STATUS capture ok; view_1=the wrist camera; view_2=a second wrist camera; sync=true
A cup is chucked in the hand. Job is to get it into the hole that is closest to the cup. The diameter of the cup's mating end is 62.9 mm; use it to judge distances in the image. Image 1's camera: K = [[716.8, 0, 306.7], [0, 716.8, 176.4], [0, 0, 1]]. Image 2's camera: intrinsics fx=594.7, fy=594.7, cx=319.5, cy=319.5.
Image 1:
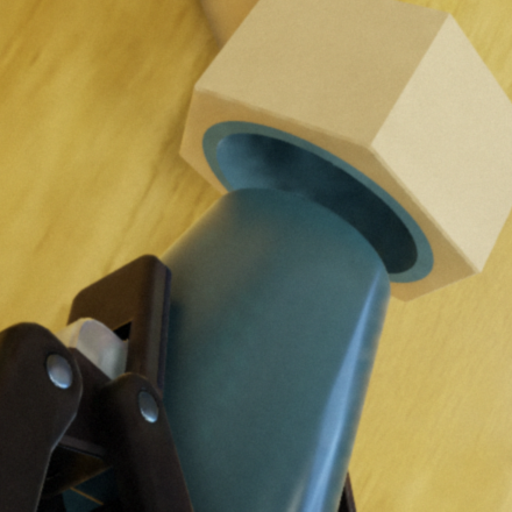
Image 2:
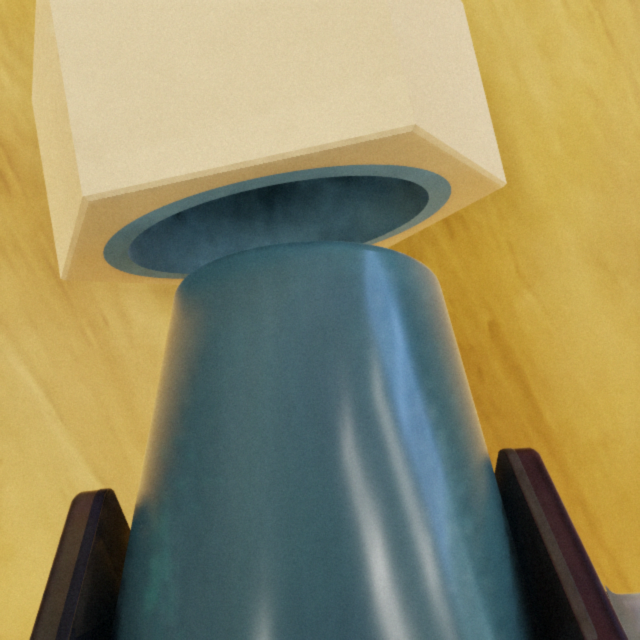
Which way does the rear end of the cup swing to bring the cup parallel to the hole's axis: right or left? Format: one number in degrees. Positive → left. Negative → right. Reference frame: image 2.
-8.3
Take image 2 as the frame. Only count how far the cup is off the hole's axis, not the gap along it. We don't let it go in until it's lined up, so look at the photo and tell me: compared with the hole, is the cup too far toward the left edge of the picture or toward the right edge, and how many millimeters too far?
Toward the right edge, 2.9 mm
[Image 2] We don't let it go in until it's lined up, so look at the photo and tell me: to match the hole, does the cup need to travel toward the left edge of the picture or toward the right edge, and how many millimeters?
Toward the left edge, 2.9 mm
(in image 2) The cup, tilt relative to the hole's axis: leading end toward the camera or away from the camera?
away
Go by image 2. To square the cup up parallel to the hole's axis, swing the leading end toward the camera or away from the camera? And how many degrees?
toward, 13.0°
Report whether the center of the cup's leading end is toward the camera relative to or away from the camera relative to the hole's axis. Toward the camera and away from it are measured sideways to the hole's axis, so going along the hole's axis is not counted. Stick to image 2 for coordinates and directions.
toward
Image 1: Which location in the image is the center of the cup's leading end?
[298, 257]
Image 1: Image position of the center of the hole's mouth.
[313, 208]
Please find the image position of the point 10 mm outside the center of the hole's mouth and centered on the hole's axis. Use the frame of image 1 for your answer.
[295, 237]
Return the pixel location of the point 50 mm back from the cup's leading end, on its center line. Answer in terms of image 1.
[208, 416]
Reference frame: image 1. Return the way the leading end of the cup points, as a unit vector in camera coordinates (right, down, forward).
[0.41, -0.67, 0.62]
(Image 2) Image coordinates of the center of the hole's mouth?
[281, 234]
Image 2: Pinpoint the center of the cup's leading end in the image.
[307, 295]
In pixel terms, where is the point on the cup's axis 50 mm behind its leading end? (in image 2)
[320, 547]
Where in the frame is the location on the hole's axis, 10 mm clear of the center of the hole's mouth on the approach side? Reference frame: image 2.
[290, 278]
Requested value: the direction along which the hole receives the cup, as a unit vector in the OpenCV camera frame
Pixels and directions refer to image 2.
[-0.20, -0.97, 0.10]
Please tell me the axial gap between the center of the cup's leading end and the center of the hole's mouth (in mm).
14.5 mm
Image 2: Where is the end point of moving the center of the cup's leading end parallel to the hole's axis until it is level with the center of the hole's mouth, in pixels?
[294, 229]
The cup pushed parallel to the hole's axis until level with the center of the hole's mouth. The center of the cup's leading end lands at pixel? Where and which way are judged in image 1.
[323, 215]
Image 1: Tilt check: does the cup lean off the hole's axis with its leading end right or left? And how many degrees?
left, 1.2°
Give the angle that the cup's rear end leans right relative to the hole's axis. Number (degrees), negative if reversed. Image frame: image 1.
1.2
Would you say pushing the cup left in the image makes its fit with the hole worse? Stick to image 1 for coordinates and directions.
No
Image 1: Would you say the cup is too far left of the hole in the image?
No
